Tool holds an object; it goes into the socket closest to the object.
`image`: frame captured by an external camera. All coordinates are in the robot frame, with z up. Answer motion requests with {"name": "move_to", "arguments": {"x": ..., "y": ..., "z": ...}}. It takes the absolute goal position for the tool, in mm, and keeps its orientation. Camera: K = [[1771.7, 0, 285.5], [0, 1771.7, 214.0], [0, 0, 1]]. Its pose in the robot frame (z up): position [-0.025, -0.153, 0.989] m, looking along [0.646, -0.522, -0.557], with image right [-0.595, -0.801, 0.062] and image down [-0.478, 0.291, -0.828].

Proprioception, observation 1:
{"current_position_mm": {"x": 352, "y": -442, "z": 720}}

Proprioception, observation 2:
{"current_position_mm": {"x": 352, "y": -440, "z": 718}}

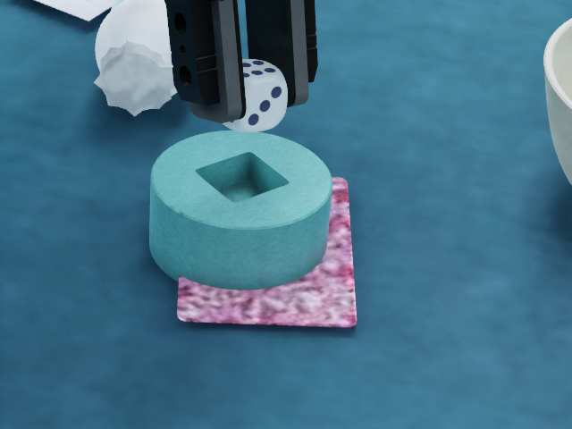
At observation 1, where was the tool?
{"x": 352, "y": -442, "z": 720}
